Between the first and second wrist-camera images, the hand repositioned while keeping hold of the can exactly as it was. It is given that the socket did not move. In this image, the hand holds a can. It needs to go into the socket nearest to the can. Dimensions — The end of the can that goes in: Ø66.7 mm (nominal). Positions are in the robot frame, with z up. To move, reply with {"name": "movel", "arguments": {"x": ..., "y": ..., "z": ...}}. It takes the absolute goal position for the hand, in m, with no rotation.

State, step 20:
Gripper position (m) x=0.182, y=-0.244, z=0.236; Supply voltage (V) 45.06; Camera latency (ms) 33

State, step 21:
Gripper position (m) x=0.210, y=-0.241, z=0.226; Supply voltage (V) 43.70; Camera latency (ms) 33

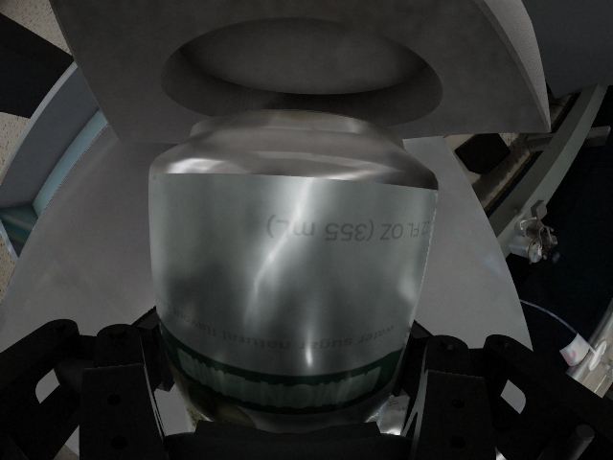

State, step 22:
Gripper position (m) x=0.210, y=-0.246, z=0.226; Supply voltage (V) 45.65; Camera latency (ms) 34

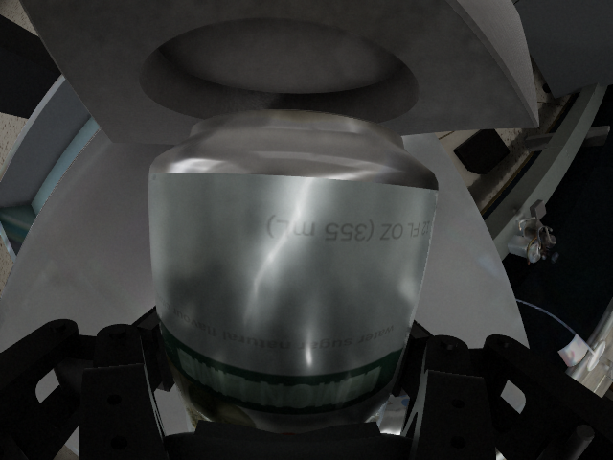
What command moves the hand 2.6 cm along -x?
{"name": "movel", "arguments": {"x": 0.184, "y": -0.246, "z": 0.226}}
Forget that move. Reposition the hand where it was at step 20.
{"name": "movel", "arguments": {"x": 0.182, "y": -0.244, "z": 0.236}}
